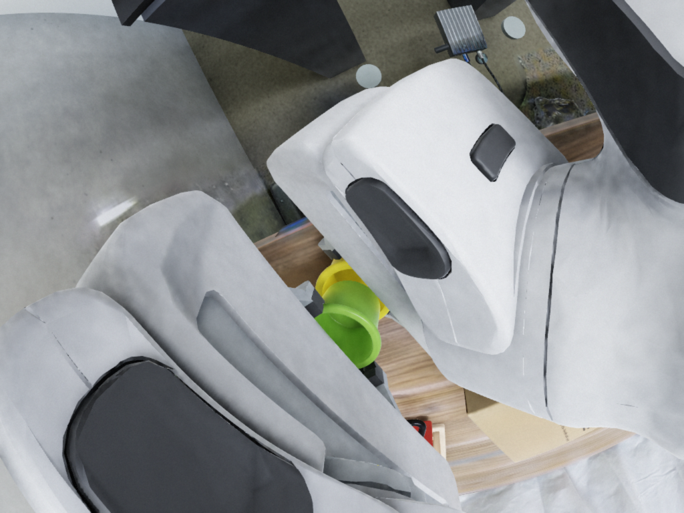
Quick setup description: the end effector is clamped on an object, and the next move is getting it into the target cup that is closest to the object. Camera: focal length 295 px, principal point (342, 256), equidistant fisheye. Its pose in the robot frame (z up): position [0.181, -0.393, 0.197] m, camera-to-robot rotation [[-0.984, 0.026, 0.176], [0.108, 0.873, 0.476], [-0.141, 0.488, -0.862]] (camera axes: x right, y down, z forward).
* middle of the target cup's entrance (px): (354, 296)
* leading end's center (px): (351, 305)
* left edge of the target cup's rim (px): (322, 291)
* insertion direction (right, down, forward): [0.14, -0.49, 0.86]
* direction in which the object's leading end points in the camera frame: [0.25, -0.44, 0.87]
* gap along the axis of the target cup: 4.4 mm
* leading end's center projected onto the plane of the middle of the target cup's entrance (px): (352, 301)
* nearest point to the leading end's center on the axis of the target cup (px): (353, 300)
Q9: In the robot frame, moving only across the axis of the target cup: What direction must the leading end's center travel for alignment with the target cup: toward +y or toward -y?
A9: -y
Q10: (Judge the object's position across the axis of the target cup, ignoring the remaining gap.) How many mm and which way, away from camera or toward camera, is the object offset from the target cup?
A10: 4.0 mm away from the camera.
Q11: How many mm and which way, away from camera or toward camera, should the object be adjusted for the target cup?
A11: 4.0 mm toward the camera.
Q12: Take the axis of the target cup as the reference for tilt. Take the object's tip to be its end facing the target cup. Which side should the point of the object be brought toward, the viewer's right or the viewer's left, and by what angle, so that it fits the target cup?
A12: The viewer's left, 7°
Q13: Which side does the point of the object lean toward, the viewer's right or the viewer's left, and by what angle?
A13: The viewer's right, 7°
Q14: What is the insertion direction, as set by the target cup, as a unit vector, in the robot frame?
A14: [0.00, 0.00, -1.00]
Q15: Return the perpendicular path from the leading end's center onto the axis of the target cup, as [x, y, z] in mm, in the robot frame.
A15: [-1.6, -3.7, 0.0]
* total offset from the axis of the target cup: 4.0 mm
